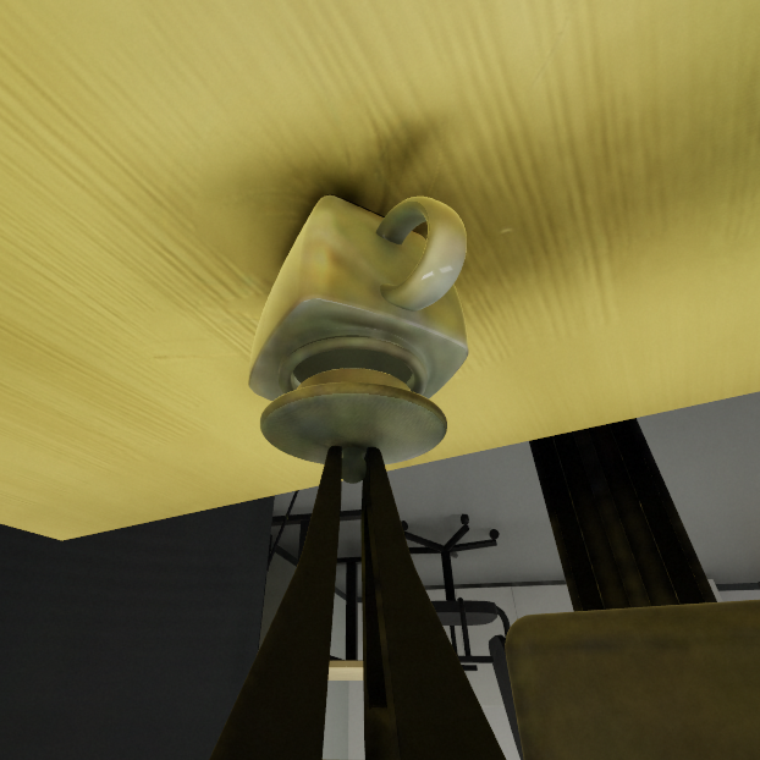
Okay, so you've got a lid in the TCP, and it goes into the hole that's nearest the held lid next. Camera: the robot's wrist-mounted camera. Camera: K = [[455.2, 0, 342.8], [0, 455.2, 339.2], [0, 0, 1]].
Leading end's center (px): [353, 397]
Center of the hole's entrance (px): [352, 388]
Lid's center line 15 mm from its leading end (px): [352, 442]
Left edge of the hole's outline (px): [288, 387]
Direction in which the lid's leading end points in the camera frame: [0.02, -0.82, 0.57]
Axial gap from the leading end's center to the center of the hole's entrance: 5 mm
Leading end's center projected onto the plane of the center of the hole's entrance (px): [353, 385]
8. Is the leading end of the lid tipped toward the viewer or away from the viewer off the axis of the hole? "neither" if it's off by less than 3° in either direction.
Toward
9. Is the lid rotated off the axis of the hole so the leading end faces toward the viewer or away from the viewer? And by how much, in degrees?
4° toward
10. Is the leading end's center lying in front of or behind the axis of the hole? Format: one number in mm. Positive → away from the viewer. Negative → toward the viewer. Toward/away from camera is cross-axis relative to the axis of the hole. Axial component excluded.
-2
